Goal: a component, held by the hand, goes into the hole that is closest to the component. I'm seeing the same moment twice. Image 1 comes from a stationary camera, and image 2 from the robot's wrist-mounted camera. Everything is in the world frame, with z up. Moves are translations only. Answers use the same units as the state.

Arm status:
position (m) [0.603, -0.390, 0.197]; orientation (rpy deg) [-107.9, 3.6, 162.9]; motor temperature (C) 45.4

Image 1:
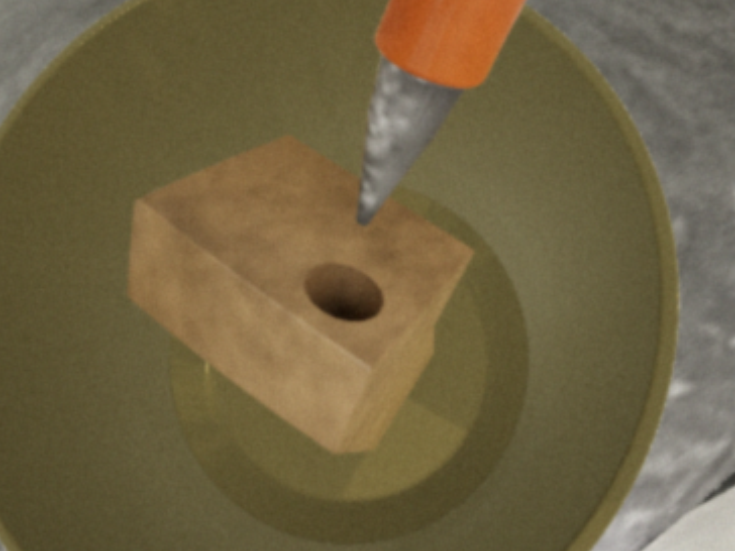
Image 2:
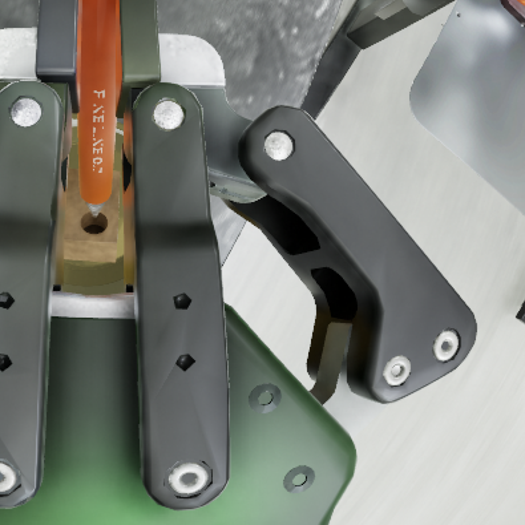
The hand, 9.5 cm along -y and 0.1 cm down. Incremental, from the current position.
[0.000, -0.095, -0.001]
